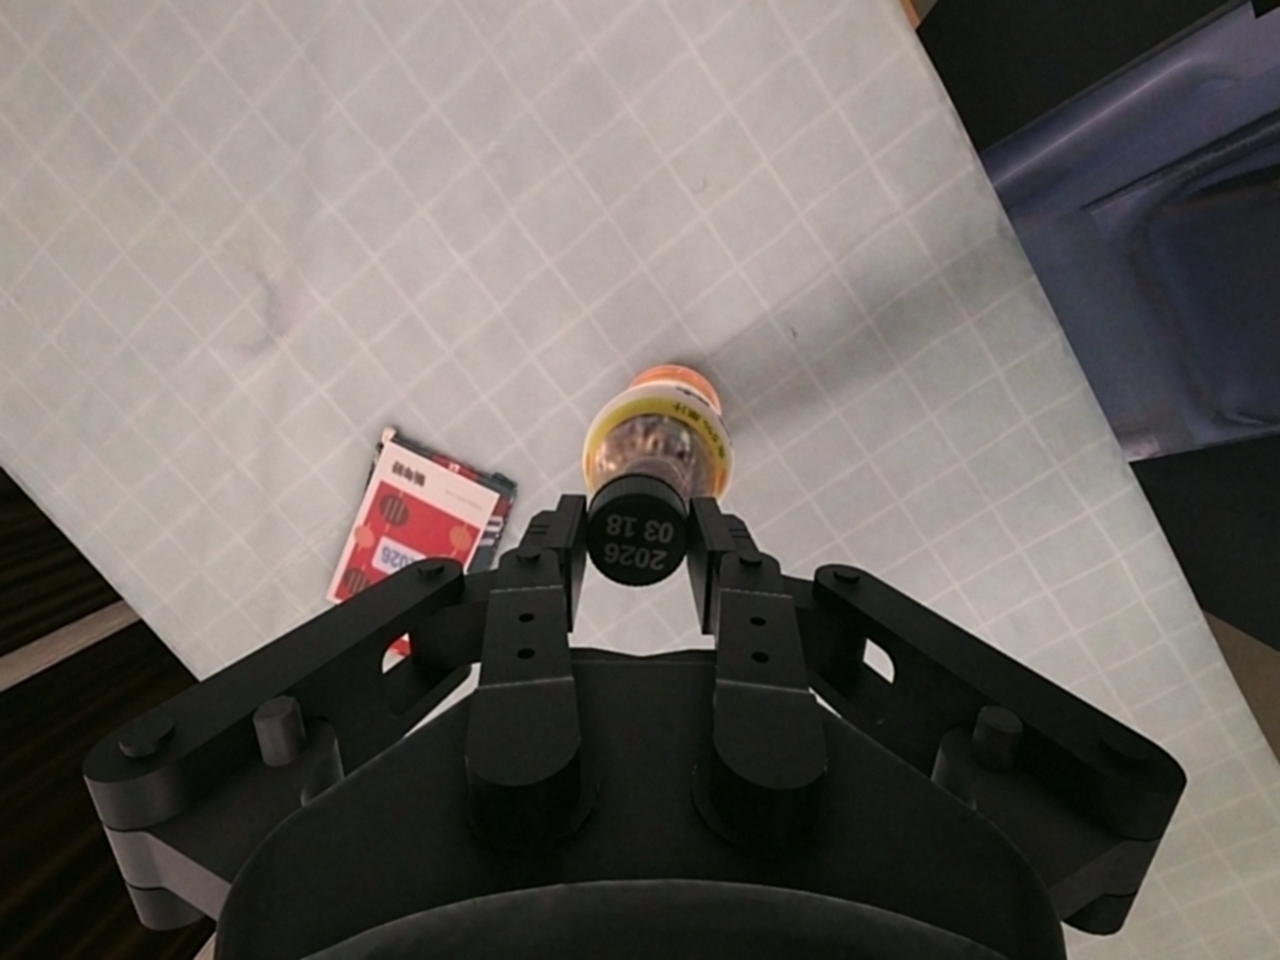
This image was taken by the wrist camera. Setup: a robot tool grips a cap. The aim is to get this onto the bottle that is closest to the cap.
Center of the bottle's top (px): x=646, y=503
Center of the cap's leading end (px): x=637, y=519
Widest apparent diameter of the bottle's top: 73 px
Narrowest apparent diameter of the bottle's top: 69 px
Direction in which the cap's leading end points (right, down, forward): [-0.01, -0.33, 0.94]
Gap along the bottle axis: 22 mm
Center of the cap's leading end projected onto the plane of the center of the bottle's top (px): x=643, y=497

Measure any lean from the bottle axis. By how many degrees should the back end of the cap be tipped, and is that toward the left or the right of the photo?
6.4°, toward the left.

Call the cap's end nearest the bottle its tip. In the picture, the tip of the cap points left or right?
left

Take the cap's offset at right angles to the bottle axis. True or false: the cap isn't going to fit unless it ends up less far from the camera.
False

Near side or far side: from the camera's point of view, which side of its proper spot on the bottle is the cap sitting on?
Near side
